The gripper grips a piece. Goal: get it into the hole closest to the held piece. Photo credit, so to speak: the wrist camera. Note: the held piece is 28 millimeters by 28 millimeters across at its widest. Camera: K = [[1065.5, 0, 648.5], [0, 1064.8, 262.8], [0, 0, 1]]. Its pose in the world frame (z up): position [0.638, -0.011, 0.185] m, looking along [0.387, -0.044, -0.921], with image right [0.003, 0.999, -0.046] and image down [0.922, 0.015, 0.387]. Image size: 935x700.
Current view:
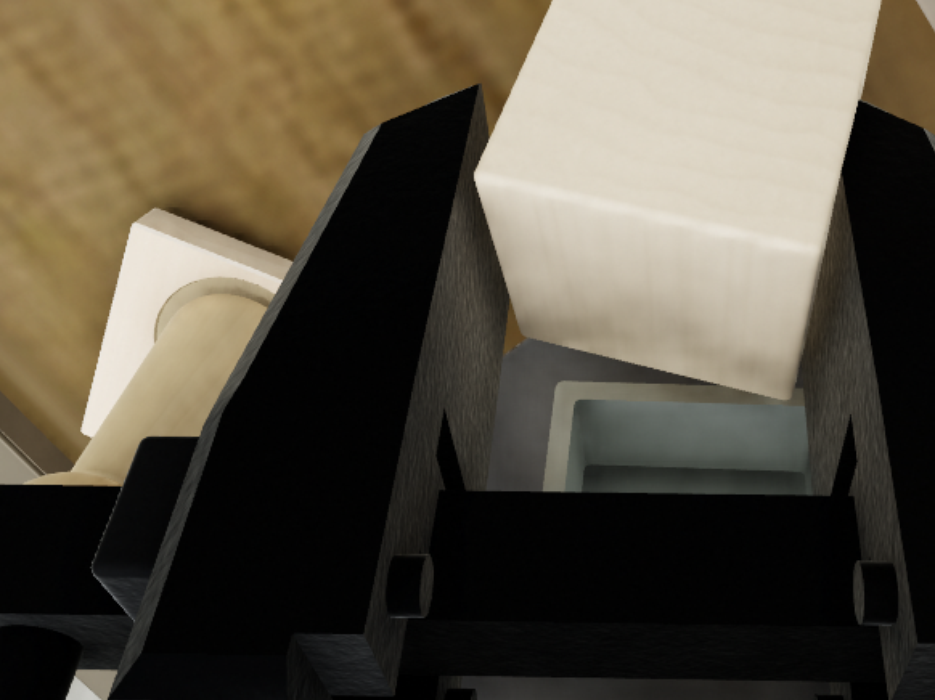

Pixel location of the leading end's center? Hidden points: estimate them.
x=688, y=254
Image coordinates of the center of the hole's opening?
x=692, y=515
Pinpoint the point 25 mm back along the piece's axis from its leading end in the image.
x=687, y=101
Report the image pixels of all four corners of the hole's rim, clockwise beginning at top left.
x=574, y=398, x=817, y=406, x=831, y=652, x=548, y=640
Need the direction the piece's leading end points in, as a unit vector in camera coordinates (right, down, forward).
[0.04, 0.52, 0.86]
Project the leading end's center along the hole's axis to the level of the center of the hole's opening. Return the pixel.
x=687, y=382
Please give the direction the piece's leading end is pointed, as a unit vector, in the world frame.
[0.81, 0.01, -0.59]
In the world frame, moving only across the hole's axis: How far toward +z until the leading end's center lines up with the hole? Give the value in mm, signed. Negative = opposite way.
+16
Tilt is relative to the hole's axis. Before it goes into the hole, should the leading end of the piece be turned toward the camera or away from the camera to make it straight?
toward
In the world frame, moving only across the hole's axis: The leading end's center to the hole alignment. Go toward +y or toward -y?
+y
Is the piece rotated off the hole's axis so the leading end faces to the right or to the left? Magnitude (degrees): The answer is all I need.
0°
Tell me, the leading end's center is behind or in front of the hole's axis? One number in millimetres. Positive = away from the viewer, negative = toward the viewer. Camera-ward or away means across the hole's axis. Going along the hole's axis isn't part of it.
+18
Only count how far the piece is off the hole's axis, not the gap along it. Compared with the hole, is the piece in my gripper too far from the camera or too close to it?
It's too far from the camera.
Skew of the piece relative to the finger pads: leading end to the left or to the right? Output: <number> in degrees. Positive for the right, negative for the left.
+2
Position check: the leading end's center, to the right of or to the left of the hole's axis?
Left
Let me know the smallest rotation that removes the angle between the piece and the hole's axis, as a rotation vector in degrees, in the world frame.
[0, -8, 0]
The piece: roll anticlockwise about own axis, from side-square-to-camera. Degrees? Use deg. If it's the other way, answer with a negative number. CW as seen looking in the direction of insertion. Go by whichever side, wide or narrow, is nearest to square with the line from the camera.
-15
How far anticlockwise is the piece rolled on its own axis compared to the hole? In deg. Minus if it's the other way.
-13
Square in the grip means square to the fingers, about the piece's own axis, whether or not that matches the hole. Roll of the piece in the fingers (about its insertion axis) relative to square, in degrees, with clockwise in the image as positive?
15°
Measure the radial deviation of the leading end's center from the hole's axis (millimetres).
18 mm
